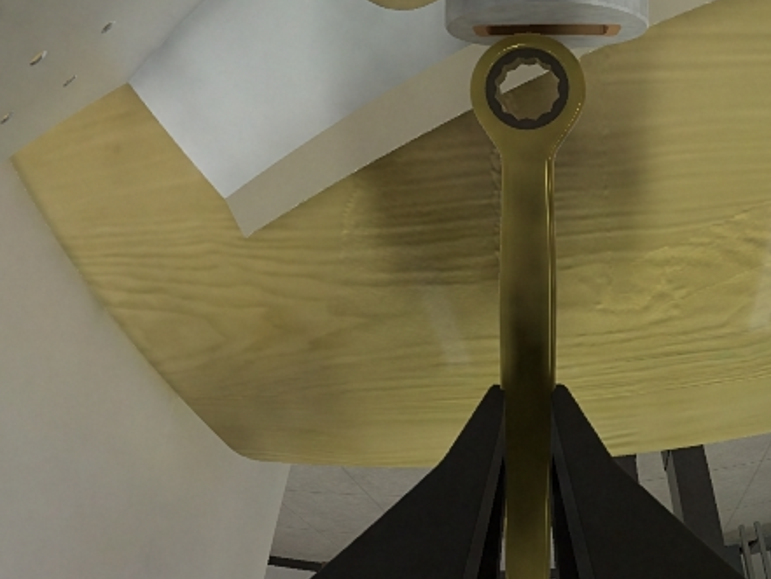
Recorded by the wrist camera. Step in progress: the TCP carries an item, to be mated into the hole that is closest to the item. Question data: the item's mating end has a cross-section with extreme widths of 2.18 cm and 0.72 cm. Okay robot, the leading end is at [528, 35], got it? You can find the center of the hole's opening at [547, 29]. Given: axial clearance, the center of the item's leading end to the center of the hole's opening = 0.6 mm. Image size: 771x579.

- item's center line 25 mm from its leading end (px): [528, 164]
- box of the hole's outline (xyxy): [483, 25, 610, 35]

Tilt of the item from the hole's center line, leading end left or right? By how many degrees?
1° right

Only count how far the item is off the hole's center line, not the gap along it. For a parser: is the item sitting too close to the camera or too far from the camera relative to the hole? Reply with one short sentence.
It is too far from the camera.

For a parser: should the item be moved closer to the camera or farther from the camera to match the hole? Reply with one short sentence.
It should be moved closer to the camera.
